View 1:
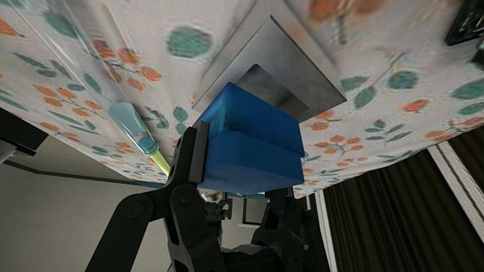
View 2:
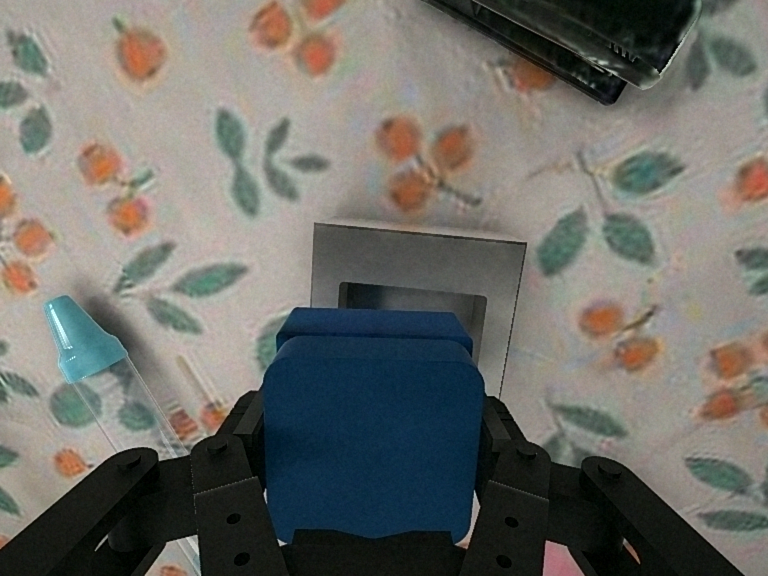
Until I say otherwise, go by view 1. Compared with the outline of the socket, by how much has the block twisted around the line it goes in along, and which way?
Anticlockwise, 2.9°.

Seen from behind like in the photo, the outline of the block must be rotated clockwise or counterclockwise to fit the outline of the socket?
clockwise

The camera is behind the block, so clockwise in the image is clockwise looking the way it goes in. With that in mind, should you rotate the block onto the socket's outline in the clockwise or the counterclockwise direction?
Rotate it in the clockwise direction.

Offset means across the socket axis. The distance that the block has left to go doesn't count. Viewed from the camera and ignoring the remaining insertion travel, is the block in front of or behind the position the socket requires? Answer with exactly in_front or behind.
in_front

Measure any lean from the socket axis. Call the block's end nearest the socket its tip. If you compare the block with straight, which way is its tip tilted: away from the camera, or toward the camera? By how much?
Toward the camera, 1.9 degrees

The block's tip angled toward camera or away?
toward

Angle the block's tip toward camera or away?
away

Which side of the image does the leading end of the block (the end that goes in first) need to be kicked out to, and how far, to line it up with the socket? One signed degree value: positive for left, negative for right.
-3.8°

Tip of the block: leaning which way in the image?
Left

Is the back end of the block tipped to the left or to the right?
right

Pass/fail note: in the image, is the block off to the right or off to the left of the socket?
Off to the left

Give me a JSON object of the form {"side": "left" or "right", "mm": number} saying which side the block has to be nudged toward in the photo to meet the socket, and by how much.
{"side": "right", "mm": 12.9}

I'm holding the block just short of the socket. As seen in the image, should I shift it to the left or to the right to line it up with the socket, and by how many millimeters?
To the right, 12.9 mm
